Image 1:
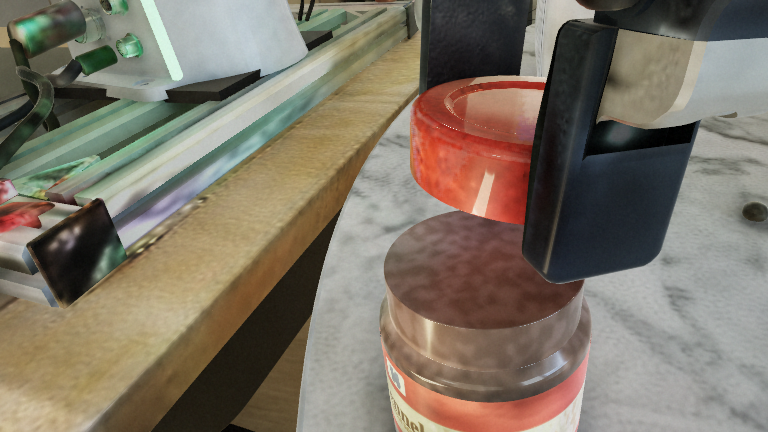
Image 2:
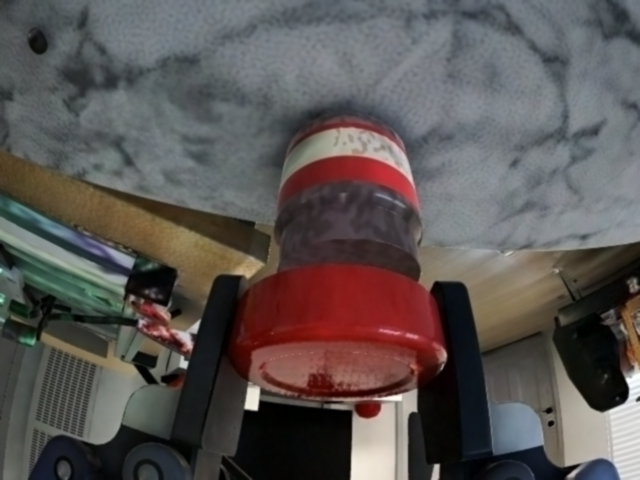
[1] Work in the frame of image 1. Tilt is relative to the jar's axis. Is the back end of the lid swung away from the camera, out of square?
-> Yes
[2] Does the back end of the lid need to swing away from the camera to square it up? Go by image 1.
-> No
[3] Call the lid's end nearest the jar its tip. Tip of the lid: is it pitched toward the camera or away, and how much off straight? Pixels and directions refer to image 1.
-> Toward, 3°
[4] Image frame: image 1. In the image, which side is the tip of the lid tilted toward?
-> Left
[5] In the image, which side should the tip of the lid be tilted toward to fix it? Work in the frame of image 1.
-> Right
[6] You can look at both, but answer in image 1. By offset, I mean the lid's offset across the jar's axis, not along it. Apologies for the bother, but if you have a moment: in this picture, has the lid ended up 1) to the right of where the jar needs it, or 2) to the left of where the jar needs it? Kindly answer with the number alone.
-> 1
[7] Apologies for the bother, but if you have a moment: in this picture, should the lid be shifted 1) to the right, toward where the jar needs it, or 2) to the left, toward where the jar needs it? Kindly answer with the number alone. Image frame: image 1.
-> 2
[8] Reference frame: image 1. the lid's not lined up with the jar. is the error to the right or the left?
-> to the right
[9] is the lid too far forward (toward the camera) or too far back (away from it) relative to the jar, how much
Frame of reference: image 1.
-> too far back, 7.6 mm
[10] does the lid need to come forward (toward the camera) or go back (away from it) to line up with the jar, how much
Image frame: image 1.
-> forward, 7.6 mm
